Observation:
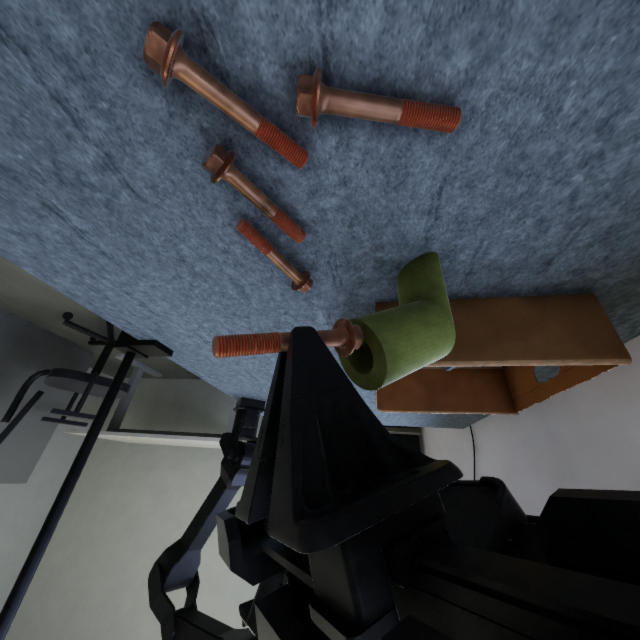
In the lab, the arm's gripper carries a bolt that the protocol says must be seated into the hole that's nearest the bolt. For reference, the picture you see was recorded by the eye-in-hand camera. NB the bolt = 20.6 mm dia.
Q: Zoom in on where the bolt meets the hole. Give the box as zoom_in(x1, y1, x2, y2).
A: zoom_in(220, 240, 440, 460)
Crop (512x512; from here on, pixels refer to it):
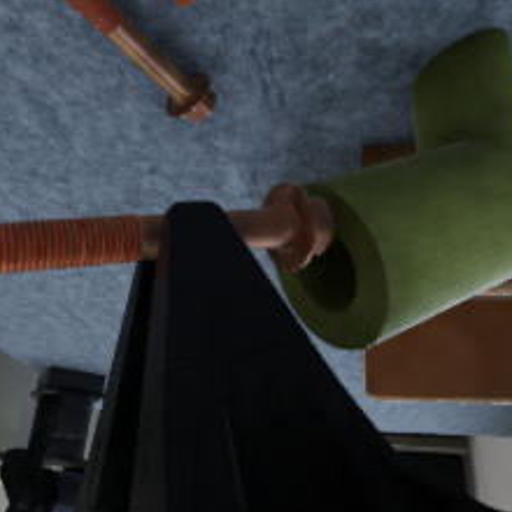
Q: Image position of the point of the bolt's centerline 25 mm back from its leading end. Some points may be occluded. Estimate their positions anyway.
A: [225, 231]
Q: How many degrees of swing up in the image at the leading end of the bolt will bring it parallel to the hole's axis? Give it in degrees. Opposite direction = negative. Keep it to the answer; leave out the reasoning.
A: 10
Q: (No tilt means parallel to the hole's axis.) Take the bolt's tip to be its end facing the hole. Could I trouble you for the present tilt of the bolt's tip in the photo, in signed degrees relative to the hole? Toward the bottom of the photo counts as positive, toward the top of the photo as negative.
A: +10°
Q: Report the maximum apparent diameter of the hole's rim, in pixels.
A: 94
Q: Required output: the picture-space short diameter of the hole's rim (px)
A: 56
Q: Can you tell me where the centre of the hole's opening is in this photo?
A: [323, 268]
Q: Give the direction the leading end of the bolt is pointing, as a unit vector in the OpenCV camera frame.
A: [0.86, -0.03, 0.52]
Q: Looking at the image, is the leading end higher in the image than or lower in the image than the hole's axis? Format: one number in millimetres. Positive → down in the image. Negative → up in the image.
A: -10.6
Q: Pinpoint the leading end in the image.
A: [316, 224]
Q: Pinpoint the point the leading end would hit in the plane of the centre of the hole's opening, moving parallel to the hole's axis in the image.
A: [328, 220]
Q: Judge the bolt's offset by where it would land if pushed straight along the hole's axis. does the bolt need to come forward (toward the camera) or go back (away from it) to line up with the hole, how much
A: back, 8.4 mm
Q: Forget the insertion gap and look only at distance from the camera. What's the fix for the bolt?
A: Move it away from the camera.
